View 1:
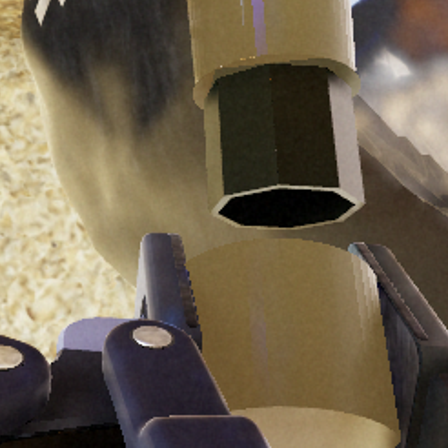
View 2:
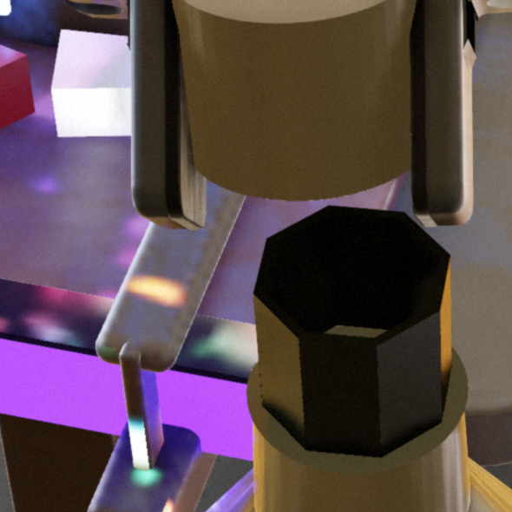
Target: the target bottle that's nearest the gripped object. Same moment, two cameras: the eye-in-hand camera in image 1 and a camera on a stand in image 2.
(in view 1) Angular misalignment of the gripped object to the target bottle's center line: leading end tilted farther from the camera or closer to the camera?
Farther
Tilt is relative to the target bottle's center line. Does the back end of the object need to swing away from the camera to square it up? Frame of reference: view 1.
Yes
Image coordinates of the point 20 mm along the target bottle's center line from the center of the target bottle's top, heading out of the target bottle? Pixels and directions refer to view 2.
(347, 165)
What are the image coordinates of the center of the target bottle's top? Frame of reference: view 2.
(352, 274)
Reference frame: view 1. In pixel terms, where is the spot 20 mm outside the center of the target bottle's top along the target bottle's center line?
(295, 324)
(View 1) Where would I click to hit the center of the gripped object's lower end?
(271, 286)
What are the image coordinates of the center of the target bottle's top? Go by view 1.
(285, 209)
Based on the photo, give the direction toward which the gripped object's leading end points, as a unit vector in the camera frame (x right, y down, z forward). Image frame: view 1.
[0.08, -0.78, 0.63]
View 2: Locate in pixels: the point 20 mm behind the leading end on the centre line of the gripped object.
(298, 3)
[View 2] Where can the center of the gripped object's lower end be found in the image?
(310, 141)
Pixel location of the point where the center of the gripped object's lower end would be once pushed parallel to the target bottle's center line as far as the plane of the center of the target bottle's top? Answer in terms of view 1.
(264, 192)
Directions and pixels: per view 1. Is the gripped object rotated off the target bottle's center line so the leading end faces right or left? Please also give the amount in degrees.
0°
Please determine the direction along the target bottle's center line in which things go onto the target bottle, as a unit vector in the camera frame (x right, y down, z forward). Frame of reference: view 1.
[0.03, -0.91, 0.42]
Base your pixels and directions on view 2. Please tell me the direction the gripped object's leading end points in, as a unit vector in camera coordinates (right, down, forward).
[0.04, 0.83, 0.55]
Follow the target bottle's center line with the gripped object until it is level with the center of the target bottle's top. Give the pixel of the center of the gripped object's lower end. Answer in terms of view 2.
(315, 226)
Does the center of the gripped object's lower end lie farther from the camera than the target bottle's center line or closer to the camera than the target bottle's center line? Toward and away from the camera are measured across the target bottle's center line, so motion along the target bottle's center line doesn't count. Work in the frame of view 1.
Closer
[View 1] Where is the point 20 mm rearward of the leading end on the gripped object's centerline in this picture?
(281, 409)
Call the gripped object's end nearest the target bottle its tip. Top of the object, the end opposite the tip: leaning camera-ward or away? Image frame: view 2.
Away
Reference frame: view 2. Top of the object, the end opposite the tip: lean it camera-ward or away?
Camera-ward
